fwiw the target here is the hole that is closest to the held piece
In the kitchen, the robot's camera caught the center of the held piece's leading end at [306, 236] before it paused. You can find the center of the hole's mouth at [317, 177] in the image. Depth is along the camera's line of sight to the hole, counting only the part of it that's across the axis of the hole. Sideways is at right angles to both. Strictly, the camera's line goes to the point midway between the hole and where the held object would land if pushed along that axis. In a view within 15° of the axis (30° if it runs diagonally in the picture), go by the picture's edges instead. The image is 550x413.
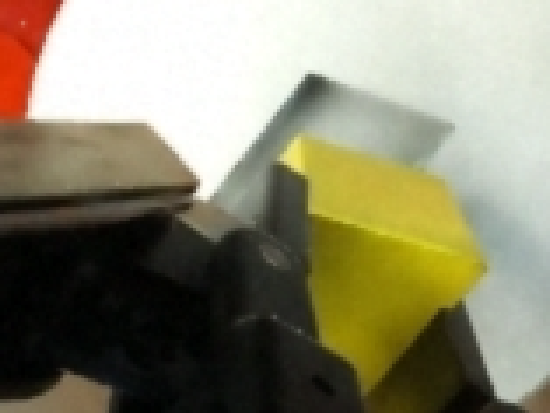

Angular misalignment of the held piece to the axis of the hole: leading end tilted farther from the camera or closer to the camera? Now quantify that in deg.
Closer, 2.0°
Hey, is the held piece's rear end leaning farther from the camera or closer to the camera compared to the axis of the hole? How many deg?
Farther, 2.0°
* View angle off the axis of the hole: 14.2°
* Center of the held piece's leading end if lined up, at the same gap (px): [306, 195]
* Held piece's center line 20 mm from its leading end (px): [309, 282]
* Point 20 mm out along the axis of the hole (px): [303, 200]
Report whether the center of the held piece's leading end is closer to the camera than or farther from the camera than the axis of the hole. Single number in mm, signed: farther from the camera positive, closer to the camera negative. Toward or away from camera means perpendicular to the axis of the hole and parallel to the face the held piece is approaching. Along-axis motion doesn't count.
6.7
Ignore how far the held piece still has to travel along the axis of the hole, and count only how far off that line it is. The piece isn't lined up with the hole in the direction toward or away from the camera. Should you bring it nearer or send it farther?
Nearer
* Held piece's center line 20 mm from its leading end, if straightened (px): [289, 267]
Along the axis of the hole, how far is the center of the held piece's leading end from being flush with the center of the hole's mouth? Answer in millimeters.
Hard to tell from nearly end-on: roughly 10 to 31 mm. A side view would settle it.
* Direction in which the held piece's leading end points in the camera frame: [0.03, -0.37, 0.93]
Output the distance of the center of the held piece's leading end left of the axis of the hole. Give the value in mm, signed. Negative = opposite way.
-3.8
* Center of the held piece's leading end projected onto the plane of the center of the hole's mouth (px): [318, 214]
